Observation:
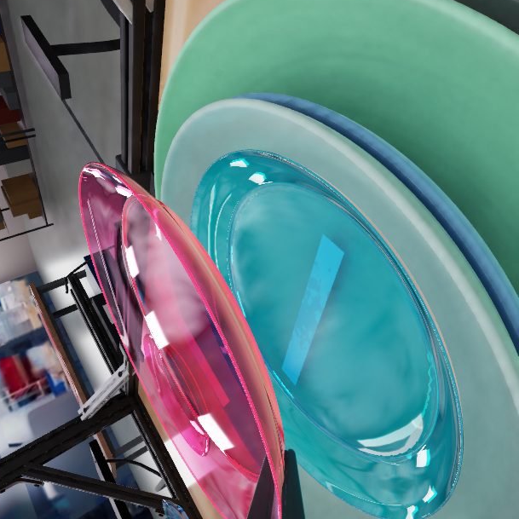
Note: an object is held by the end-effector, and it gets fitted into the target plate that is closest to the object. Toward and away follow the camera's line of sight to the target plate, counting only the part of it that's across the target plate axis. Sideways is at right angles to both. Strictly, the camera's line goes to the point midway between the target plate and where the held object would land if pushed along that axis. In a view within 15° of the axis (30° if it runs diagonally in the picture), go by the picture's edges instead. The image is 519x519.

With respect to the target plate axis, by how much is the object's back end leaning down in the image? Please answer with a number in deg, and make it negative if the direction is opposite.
0.2

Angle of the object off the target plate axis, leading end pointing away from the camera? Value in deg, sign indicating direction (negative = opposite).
-1.5

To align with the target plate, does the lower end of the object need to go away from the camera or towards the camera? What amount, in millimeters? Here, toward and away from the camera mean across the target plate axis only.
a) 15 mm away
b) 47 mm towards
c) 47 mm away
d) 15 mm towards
d

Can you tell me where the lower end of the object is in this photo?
(189, 337)

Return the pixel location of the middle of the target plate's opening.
(274, 352)

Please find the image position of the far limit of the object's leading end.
(164, 358)

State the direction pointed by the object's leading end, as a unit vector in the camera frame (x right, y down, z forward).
[0.81, -0.36, 0.46]

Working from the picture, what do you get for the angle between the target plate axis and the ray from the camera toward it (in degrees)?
64.3

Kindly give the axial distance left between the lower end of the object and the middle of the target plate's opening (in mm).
24

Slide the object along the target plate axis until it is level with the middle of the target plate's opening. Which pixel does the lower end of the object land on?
(236, 313)
